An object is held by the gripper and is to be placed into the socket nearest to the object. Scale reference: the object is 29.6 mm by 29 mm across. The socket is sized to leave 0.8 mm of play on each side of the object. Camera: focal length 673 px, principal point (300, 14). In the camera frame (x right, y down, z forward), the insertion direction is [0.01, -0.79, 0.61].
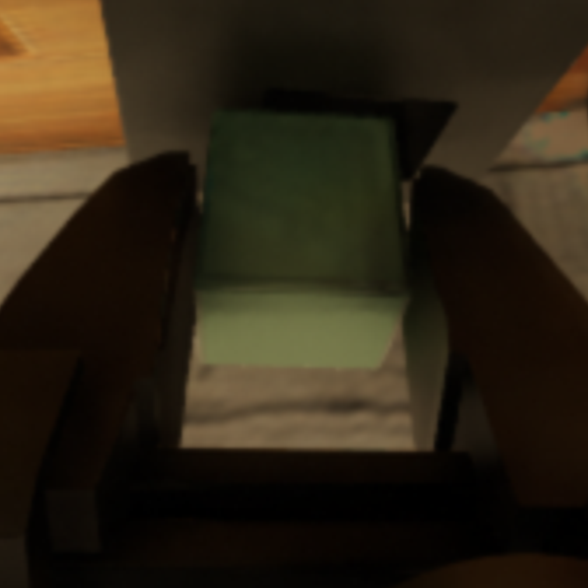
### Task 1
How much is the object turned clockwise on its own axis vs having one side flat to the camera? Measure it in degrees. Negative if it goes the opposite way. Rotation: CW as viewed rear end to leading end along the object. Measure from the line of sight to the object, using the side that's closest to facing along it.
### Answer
+3.8
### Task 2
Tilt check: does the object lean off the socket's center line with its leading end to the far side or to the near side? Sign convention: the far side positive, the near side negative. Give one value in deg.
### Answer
+8.6
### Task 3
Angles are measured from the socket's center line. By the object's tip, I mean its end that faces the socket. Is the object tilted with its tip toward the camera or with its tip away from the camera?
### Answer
It's tilted 8.6° with its tip away from the camera.
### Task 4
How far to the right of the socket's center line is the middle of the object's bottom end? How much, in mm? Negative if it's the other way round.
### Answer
-8.6
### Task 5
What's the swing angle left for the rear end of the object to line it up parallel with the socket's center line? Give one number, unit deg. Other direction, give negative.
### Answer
+0.7
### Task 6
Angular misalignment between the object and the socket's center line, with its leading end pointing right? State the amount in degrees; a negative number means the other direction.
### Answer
-0.7
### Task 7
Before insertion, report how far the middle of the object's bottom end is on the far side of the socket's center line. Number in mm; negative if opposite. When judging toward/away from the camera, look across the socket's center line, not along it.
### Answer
+2.8
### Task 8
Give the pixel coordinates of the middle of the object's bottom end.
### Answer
(297, 159)
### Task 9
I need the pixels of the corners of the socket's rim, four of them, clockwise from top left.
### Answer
(264, 87), (460, 102), (411, 181), (251, 171)
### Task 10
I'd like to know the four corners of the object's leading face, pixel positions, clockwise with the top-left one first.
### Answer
(212, 103), (394, 112), (369, 205), (215, 199)
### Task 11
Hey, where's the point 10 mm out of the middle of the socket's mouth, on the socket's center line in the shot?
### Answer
(348, 194)
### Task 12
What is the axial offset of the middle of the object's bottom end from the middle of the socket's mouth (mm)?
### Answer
2.2 mm
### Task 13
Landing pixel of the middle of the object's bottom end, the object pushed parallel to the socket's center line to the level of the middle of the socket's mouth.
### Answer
(298, 147)
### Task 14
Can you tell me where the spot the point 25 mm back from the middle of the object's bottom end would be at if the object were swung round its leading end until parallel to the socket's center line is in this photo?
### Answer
(295, 309)
